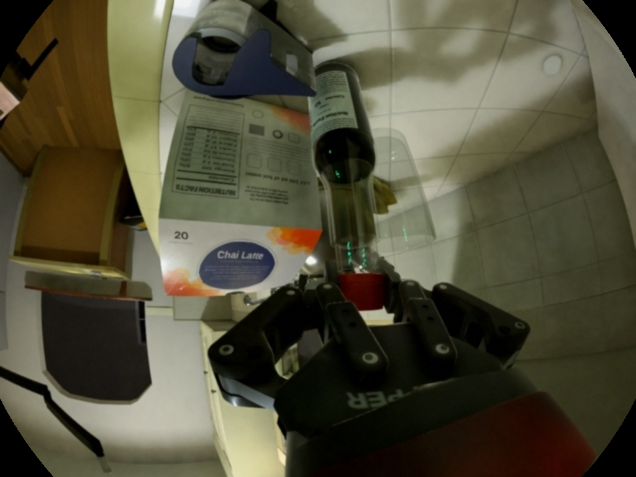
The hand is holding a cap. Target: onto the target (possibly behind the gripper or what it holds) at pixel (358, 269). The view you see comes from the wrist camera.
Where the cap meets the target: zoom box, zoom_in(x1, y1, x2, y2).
zoom_in(310, 230, 410, 330)
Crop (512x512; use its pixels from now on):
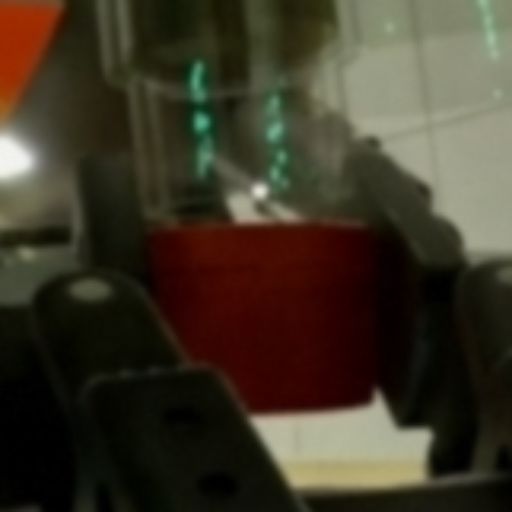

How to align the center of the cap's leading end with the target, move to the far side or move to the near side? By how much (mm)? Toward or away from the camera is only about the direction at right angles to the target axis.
Can't tell exactly from this view: probably between 21.0 mm to the near side and 5.0 mm to the near side. I'd look again from closer, or from another side.

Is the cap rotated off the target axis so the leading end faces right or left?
right

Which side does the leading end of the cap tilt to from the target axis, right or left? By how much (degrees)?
right, 4°

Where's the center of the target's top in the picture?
(248, 204)

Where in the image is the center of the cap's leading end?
(249, 233)

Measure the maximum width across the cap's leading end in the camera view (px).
247 px

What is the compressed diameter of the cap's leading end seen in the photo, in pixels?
21 px

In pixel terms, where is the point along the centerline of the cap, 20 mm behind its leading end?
(252, 390)

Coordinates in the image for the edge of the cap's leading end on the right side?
(372, 227)

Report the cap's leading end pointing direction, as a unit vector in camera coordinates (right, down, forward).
[0.00, -0.97, 0.23]

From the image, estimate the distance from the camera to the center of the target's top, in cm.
15.1 cm

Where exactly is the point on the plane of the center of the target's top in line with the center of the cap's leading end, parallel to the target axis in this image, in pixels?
(247, 213)

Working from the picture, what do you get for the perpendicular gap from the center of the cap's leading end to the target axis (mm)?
10.0 mm
